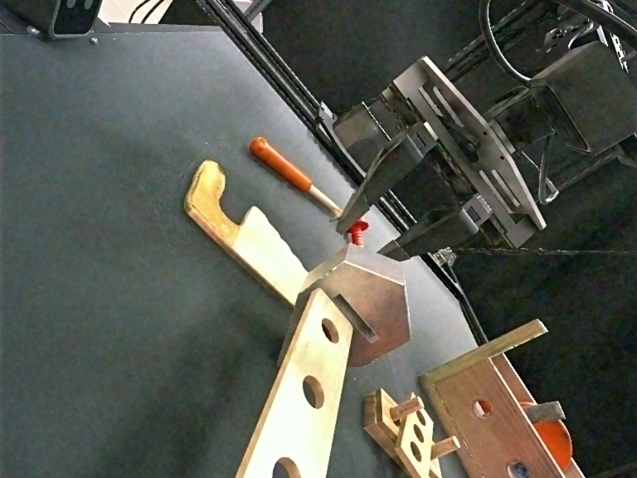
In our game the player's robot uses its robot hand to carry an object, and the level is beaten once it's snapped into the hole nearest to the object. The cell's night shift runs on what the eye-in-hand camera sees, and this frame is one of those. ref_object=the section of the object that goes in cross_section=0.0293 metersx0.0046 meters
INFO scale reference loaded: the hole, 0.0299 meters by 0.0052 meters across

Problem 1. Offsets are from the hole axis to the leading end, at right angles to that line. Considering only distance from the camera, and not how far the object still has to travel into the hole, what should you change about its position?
Move it farther from the camera
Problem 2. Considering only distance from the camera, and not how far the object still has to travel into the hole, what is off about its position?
It is too close to the camera
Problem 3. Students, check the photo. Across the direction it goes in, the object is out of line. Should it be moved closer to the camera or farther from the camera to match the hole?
Farther
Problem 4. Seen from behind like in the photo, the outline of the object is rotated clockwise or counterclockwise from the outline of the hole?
clockwise
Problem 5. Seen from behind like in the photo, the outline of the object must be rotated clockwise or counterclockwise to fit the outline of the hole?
counterclockwise
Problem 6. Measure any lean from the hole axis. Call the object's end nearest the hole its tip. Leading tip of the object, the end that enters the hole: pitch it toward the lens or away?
Away
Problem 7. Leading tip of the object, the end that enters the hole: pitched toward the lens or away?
Toward the lens
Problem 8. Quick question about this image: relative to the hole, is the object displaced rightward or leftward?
It's displaced leftward.
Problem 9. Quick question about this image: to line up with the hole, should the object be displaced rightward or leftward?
It should be displaced rightward.
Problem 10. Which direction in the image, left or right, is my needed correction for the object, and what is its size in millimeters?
Right, 11.6 mm
